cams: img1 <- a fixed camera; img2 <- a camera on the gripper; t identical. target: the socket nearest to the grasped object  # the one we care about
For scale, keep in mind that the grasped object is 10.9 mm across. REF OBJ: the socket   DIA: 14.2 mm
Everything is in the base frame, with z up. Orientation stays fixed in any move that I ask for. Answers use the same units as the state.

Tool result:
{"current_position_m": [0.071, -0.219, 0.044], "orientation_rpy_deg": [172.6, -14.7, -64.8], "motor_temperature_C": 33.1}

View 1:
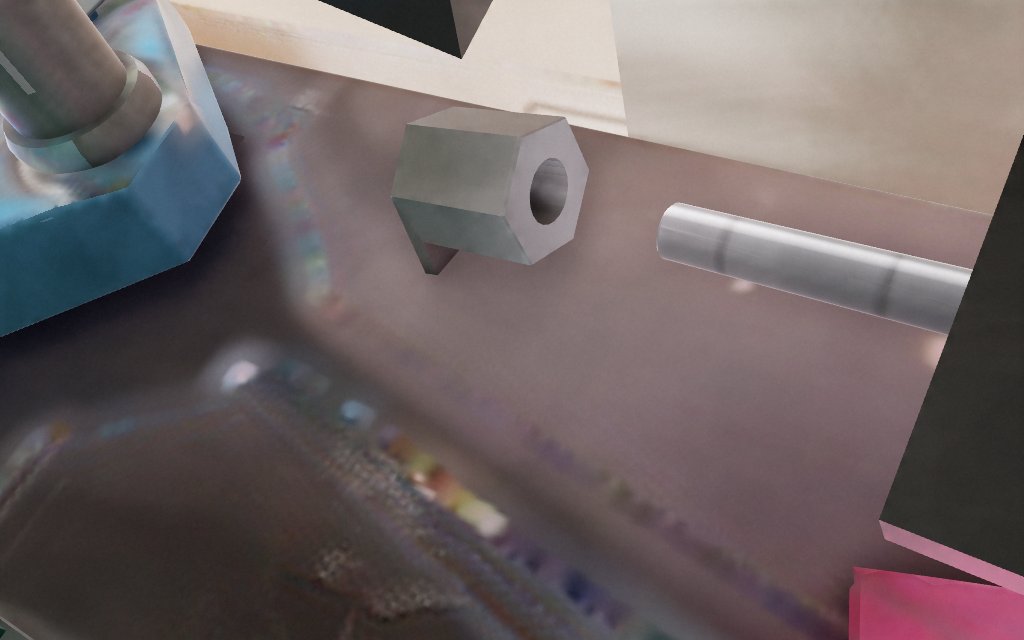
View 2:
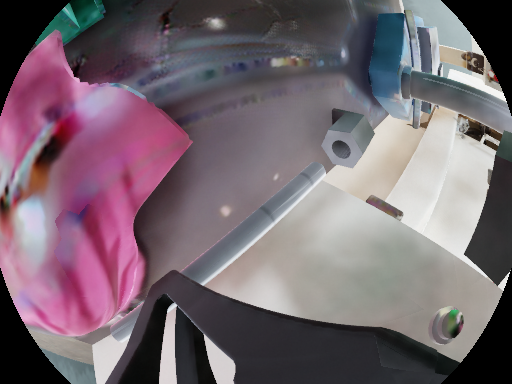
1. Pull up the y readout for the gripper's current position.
-0.219

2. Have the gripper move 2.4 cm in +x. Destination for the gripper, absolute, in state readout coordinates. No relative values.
[0.095, -0.219, 0.044]
